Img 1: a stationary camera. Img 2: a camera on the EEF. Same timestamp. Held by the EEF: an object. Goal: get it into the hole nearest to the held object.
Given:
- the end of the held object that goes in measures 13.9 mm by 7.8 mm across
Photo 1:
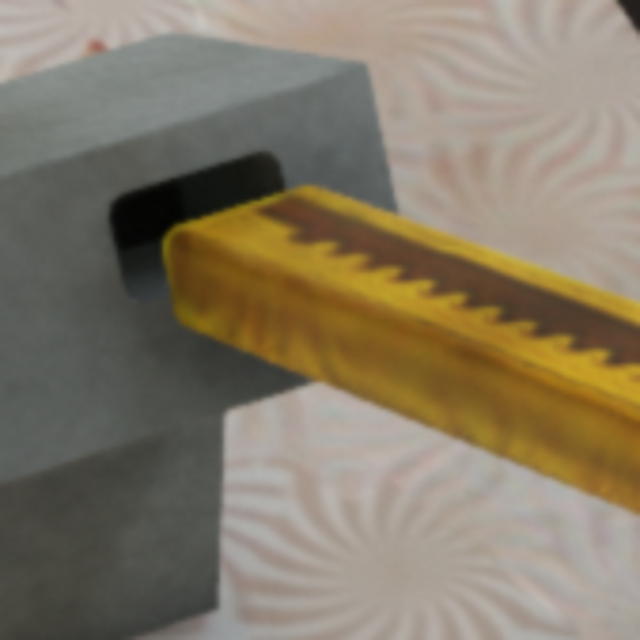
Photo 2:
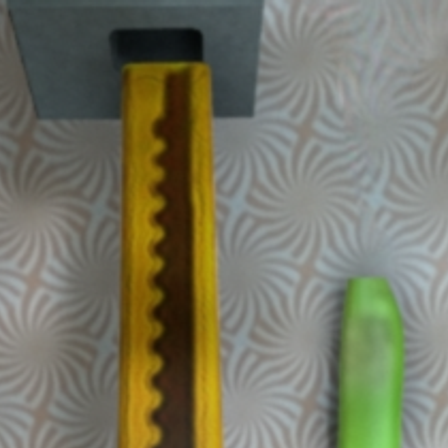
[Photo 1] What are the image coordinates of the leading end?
(244,253)
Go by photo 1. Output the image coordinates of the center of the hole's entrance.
(203,227)
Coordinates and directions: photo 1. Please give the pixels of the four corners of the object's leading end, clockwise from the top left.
(153,228), (316,178), (333,277), (171,328)
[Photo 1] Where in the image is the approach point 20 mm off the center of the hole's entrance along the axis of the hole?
(323,254)
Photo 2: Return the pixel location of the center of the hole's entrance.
(156,52)
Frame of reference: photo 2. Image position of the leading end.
(166,77)
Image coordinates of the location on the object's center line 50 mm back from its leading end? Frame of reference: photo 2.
(169,368)
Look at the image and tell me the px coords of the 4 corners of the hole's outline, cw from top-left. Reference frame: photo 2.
(107,29), (203,28), (202,73), (113,74)
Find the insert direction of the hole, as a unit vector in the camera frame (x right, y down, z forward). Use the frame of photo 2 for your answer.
[-0.02, -0.92, 0.39]
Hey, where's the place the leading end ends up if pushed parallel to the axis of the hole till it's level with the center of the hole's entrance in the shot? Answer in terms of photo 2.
(166,63)
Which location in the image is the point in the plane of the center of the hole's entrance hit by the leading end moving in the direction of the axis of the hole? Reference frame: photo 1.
(226,249)
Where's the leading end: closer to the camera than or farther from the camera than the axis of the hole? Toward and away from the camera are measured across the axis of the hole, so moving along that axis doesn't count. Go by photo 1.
farther
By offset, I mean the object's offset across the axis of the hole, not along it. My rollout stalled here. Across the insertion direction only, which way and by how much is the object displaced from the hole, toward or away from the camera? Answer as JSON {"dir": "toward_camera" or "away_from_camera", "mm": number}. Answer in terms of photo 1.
{"dir": "away_from_camera", "mm": 2.3}
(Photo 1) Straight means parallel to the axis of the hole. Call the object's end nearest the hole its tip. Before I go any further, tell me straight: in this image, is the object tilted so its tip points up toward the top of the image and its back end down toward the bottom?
Yes
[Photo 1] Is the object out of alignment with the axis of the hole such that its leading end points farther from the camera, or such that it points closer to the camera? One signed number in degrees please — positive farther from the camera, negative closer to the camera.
-2.5
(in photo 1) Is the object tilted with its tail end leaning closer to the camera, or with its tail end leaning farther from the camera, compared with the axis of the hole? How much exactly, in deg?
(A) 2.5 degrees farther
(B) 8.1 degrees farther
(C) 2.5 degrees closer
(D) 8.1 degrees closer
A
